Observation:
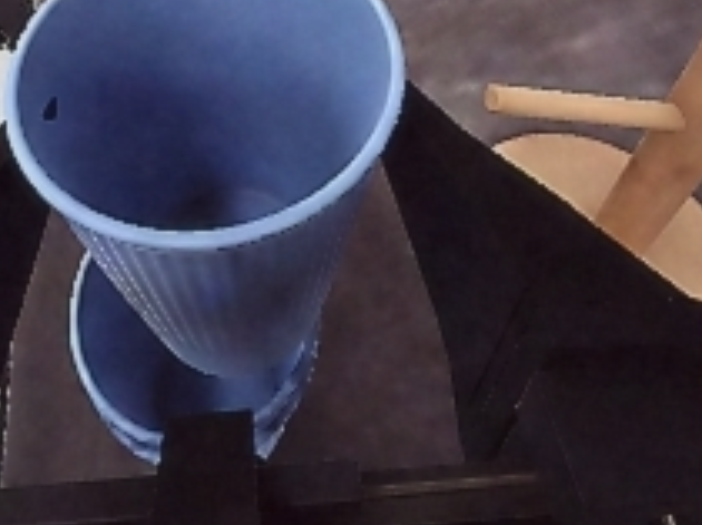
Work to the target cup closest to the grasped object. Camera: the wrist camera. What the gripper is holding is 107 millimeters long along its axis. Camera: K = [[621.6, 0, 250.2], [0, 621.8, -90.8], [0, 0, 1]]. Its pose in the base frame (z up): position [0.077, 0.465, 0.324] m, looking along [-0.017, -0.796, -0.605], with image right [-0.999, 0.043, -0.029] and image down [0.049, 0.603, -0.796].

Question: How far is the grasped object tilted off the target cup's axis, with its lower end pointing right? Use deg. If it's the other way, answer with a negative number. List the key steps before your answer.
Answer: Lower end at [235, 272]
50 mm back along its center line: [224, 188]
If it were straight, that would be at [227, 189]
The difference has a component of 2.9 px left
At about 3.78 px/mm, that's 2.9 / 3.78 = 0.8 mm
Its rear end leans asin(0.8 / 50) = 1° that way, so its lower end points right
So: 1
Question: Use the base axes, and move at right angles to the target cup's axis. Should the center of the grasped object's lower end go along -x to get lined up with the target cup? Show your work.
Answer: Move right ≈ -13.0 mm, along [-0.99, -0.15, 0.00]
Move farther from the camera ≈ 4.2 mm, along [0.15, -0.99, 0.00]
x: -13.0 × -0.99 + 4.2 × 0.15 = 13.5 mm
So: no
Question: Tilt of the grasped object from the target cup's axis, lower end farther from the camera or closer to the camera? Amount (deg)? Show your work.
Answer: Lower end at [235, 272]
50 mm back along its center line: [224, 188]
If it were straight, that would be at [227, 189]
The difference has a component of 1.6 px farther from the camera
At about 3.59 px/mm, that's 1.6 / 3.59 = 0.4 mm
Its rear end leans asin(0.4 / 50) = 0° that way
So: 0°
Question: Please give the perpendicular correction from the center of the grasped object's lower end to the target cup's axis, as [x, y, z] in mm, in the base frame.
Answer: [13.5, -2.1, 0.0]
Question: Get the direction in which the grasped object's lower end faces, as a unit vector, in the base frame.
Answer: [-0.02, 0.01, -1.00]
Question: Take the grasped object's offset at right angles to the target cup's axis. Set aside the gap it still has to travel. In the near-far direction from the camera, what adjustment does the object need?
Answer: Move it farther from the camera.
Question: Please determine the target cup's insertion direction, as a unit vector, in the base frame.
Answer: [0.00, 0.00, -1.00]
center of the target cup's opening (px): [196, 287]
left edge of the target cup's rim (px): [77, 314]
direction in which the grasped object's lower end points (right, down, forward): [0.05, 0.80, 0.60]
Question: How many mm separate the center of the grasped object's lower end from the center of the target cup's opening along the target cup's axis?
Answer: Hard to tell from this far: probably 0 to 19 mm. A closer look would settle it.
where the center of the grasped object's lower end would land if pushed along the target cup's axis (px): [237, 292]
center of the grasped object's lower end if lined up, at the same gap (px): [193, 267]
